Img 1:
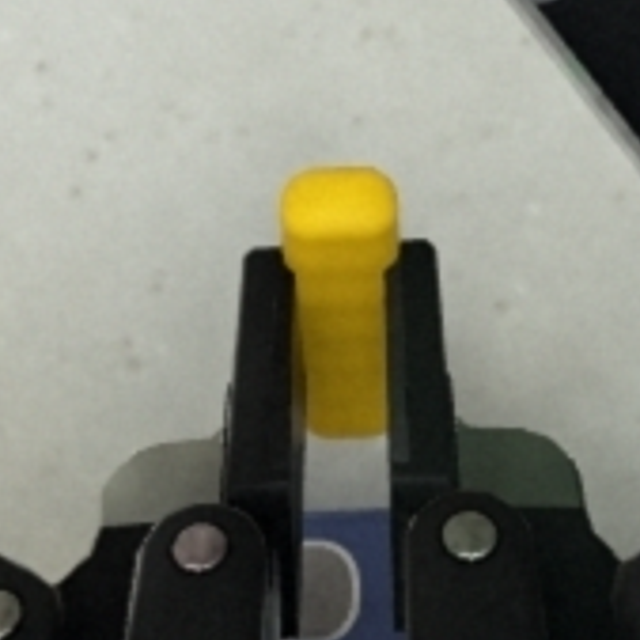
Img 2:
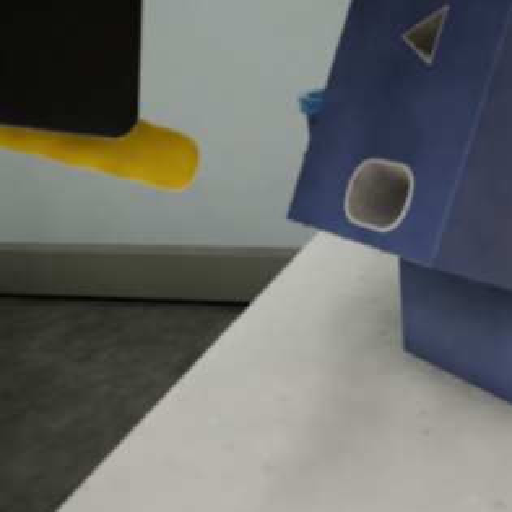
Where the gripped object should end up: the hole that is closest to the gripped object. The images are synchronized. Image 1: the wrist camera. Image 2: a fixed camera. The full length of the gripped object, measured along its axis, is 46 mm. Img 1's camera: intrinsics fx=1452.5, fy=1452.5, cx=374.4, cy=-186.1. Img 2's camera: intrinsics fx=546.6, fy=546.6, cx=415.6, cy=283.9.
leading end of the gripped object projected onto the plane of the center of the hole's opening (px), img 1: (356, 544)
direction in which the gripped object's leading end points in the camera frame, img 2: [0.64, 0.12, 0.76]
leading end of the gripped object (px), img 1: (350, 416)
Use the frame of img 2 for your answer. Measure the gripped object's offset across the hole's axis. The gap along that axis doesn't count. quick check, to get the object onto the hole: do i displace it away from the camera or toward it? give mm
toward the camera, 9 mm
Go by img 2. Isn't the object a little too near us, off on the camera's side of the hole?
No
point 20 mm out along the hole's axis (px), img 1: (285, 523)
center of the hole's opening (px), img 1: (292, 592)
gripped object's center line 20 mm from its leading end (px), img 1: (345, 323)
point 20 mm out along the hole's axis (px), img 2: (300, 163)
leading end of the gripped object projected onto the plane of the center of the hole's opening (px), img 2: (340, 216)
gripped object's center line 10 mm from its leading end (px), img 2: (127, 147)
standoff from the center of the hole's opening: 0.035 m
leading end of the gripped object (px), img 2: (188, 166)
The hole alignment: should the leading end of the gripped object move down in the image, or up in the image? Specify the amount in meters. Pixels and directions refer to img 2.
0.007 m up
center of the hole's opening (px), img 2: (377, 194)
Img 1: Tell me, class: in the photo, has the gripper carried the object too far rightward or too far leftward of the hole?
It has carried it too far rightward.
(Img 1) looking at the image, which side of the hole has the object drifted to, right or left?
right
